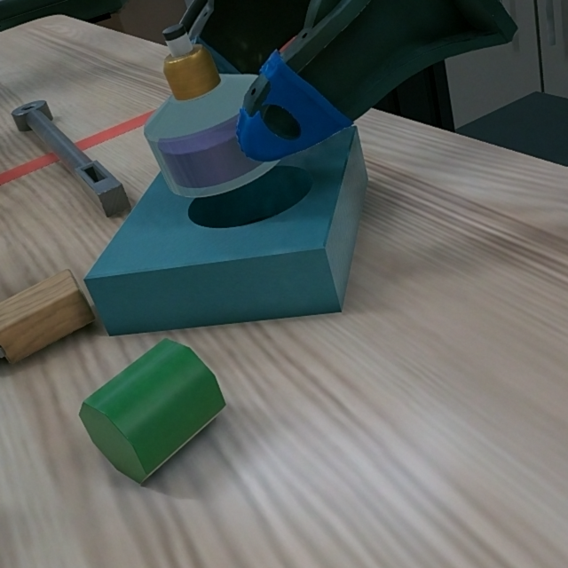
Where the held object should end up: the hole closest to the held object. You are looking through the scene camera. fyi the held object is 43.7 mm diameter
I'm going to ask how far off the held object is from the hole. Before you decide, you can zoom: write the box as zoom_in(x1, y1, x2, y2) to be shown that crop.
zoom_in(80, 0, 410, 330)
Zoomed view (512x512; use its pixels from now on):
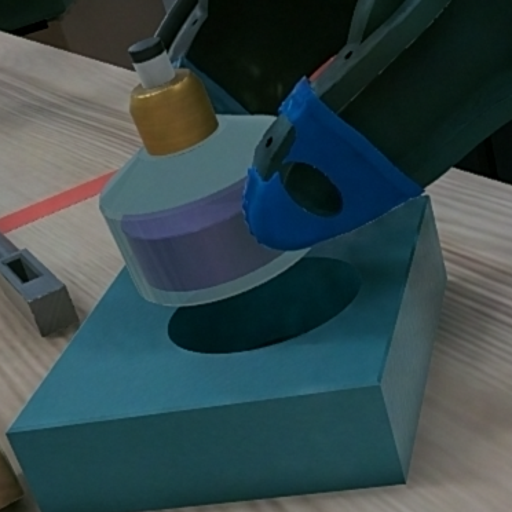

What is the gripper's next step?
Tilt the held object's top 5° right and 2° away from the camera, pivoting on its bottom. Move the held object 0.37 cm right and 0.08 cm away from the camera. Then push it straight in.
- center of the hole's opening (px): [263, 302]
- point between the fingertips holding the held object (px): [192, 236]
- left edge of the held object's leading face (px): [138, 289]
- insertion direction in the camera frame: [0.25, 0.83, 0.51]
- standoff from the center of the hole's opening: 1.38 cm
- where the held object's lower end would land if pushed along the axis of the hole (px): [248, 308]
